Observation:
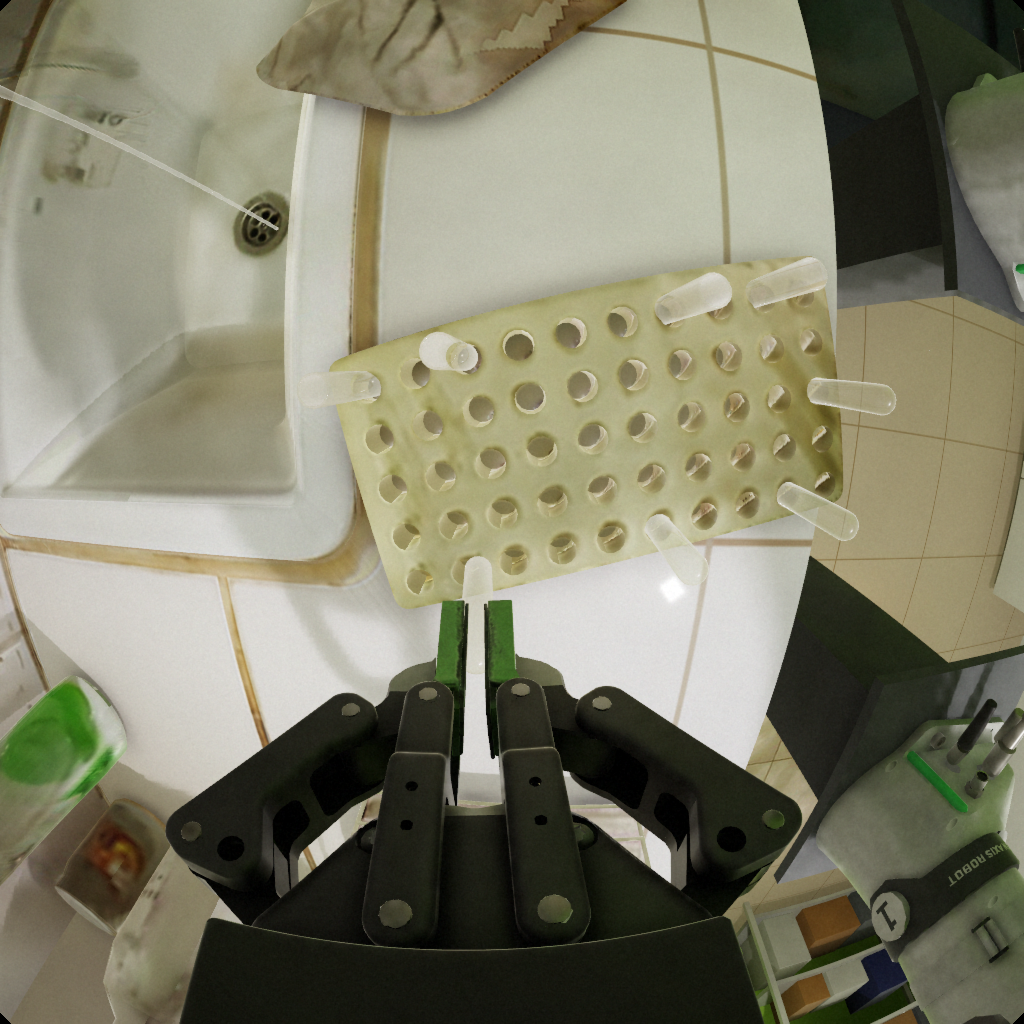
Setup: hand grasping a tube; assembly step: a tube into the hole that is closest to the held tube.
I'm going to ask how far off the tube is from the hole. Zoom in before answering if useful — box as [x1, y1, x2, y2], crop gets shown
[430, 530, 530, 630]
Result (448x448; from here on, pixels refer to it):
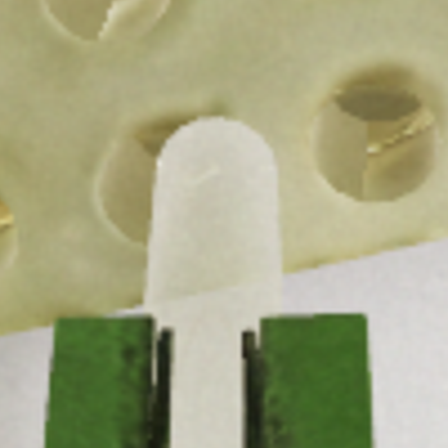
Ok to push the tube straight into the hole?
No. Tilt the tube's tail end 4 degrees left, pivoting on its leading end. Shift the tube 4.6 mm left and 4.8 mm to the far side. Then push it straight in.
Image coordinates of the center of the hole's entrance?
(161, 190)
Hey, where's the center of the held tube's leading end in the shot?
(216, 172)
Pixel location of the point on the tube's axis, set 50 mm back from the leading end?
(210, 440)
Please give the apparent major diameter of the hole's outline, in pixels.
128 px
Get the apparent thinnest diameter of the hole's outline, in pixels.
115 px
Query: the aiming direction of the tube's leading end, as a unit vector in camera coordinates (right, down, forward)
[-0.05, -0.29, 0.96]
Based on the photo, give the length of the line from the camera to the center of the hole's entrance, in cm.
21.2 cm
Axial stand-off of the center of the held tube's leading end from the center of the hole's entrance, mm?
3.4 mm
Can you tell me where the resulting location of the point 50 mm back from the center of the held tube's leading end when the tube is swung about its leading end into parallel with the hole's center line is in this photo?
(157, 435)
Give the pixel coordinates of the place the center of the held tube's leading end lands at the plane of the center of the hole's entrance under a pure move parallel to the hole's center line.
(219, 158)
